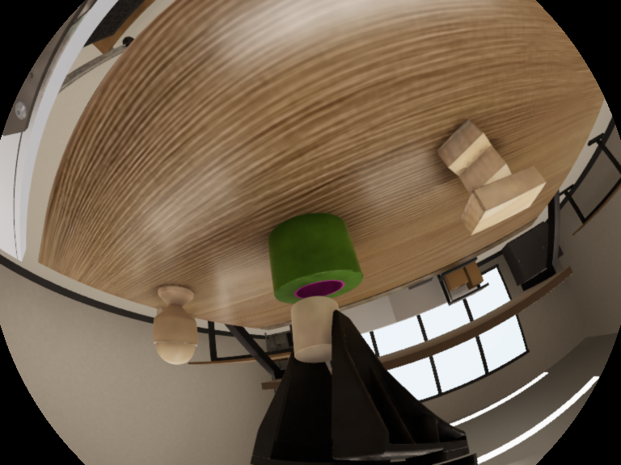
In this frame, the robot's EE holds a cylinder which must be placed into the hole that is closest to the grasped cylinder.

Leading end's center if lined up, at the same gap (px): (324, 308)
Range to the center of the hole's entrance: 14.8 cm
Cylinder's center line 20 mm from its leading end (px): (319, 338)
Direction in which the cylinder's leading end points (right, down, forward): [-0.11, -0.63, 0.77]
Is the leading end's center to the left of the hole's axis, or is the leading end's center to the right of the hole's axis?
Left
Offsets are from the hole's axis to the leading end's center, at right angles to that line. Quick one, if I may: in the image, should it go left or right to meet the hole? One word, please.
right
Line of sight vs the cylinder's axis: 59.0 deg
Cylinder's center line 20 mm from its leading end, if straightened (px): (321, 340)
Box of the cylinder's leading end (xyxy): [290, 295, 337, 320]
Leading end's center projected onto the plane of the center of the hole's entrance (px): (310, 289)
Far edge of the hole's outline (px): (320, 296)
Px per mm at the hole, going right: 1.5
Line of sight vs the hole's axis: 73.0 deg
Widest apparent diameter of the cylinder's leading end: 47 px
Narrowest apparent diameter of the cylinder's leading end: 24 px
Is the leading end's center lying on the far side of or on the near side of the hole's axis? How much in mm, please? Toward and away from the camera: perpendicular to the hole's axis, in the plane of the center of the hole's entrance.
Can't tell exactly from this view: probably between 11 mm to the near side and 1 mm to the near side. A closer look or another angle would help.
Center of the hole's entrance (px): (319, 290)
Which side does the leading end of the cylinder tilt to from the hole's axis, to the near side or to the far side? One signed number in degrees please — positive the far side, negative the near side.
18.5
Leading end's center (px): (314, 308)
